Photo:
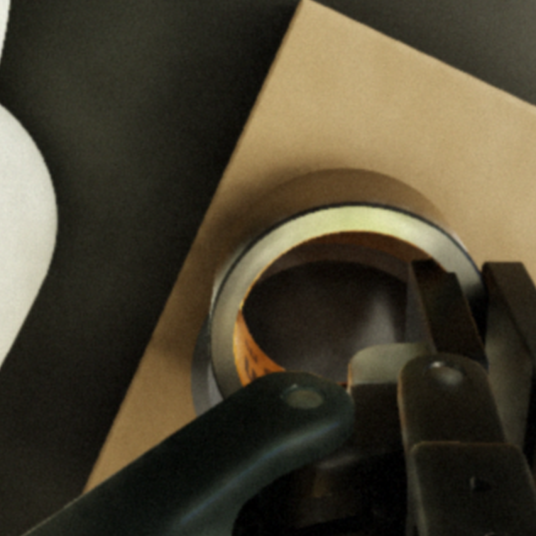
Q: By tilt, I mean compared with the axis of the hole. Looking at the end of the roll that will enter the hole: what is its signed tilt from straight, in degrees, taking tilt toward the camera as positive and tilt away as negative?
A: 5°

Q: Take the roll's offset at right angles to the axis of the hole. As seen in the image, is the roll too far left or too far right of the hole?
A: Too far right

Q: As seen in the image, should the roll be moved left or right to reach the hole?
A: Left

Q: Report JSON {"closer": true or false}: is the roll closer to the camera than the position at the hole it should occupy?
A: {"closer": true}
